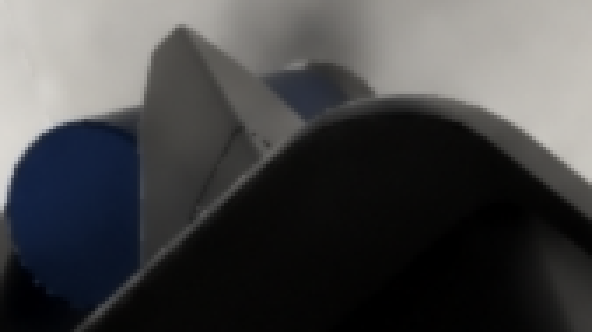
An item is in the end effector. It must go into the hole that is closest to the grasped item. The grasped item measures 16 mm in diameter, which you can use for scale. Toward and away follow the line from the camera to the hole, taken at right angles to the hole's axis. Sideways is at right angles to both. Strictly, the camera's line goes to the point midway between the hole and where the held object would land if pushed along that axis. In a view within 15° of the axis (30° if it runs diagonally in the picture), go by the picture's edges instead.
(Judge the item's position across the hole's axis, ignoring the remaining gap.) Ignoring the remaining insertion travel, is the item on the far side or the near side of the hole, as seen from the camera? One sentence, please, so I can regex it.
It is on the far side.
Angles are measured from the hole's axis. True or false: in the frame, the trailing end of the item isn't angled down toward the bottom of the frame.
True
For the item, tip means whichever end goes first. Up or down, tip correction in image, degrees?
Up 4°
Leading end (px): (298, 141)
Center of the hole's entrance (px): (317, 137)
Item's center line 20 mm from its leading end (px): (226, 167)
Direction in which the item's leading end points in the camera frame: [0.36, -0.11, 0.93]
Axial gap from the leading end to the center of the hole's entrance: 1.1 mm
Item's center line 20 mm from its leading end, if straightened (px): (228, 181)
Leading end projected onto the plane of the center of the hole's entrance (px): (301, 139)
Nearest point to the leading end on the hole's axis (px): (314, 139)
